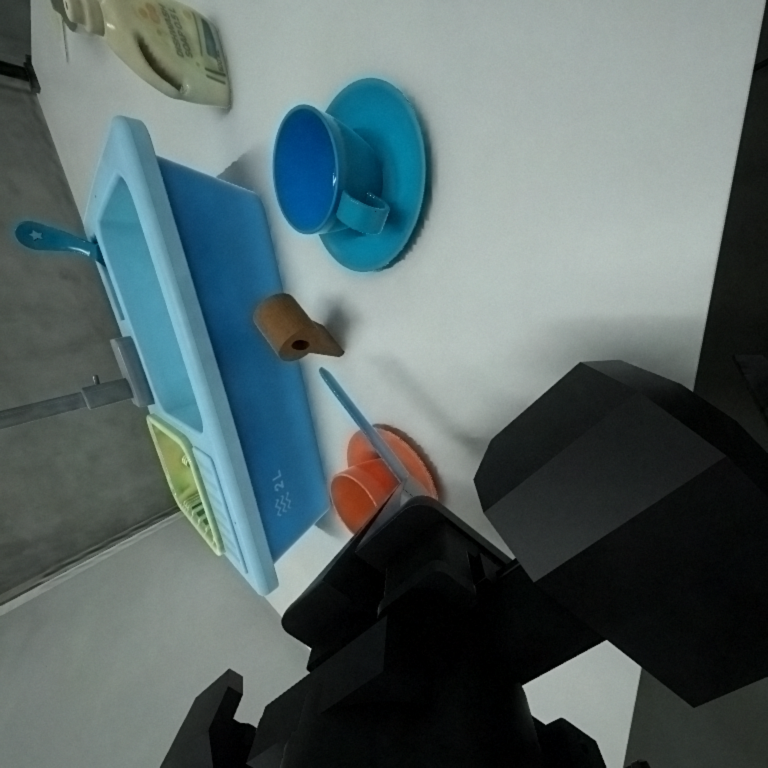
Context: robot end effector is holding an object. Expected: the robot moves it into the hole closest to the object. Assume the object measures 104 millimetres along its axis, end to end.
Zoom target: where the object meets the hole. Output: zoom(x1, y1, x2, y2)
zoom(240, 280, 380, 420)
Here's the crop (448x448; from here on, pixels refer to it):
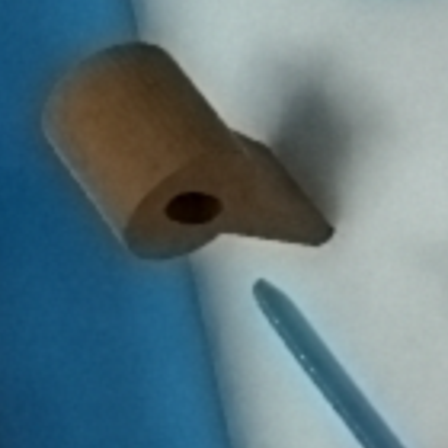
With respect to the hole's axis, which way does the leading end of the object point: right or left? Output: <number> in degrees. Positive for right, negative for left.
0
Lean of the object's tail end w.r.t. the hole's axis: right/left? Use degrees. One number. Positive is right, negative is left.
0
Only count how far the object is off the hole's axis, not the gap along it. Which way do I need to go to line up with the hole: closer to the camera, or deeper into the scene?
Deeper into the scene.
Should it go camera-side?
No.
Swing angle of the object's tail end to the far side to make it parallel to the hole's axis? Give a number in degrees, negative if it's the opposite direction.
5
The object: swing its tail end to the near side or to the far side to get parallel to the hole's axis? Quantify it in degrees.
Far side, 5°
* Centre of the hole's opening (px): (194, 208)
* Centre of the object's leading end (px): (260, 282)
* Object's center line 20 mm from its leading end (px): (316, 356)
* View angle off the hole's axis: 60°
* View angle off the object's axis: 60°
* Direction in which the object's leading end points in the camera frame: [-0.60, -0.72, 0.35]
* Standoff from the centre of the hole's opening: 26 mm
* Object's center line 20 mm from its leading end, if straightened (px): (318, 359)
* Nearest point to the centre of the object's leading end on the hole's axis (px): (264, 300)
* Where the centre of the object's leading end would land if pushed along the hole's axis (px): (188, 187)
